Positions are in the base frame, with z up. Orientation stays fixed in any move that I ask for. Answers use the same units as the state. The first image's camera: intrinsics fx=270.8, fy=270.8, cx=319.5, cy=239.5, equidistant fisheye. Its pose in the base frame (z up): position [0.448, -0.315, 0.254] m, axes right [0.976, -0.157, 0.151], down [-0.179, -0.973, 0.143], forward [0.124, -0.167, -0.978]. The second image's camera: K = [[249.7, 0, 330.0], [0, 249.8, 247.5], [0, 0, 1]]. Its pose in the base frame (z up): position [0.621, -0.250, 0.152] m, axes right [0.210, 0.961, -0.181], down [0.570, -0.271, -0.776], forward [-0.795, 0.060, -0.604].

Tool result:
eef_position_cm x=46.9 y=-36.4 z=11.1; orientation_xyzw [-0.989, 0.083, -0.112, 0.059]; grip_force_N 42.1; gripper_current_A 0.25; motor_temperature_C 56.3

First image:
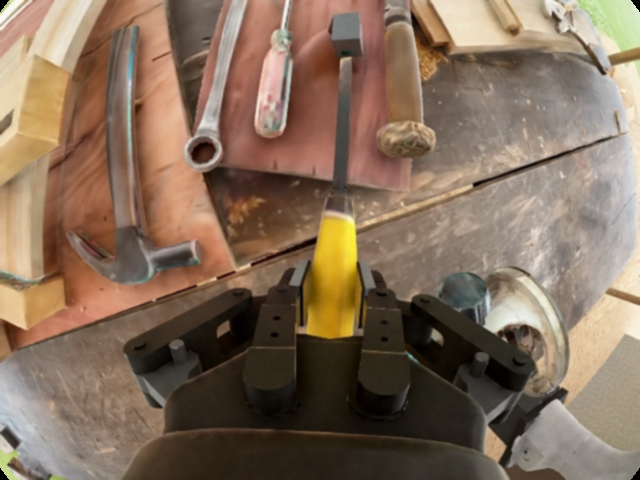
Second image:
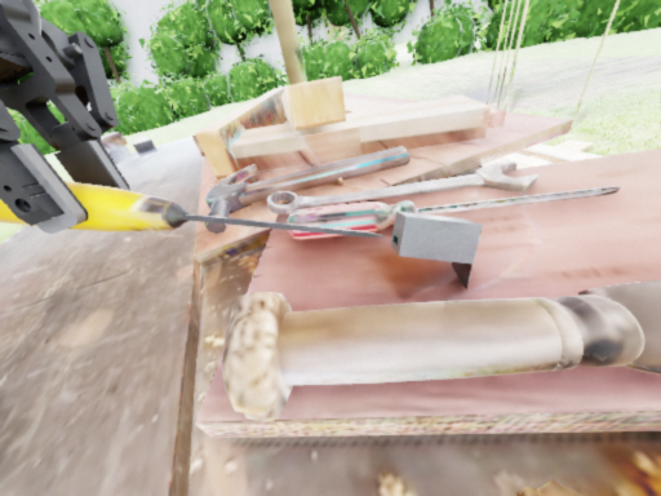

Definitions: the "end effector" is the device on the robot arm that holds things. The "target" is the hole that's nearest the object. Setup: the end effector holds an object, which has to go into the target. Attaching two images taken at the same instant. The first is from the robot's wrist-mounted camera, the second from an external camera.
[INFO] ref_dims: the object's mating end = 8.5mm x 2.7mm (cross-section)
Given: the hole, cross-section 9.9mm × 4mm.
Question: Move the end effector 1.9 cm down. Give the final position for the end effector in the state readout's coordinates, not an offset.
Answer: x=46.9 y=-36.4 z=9.2
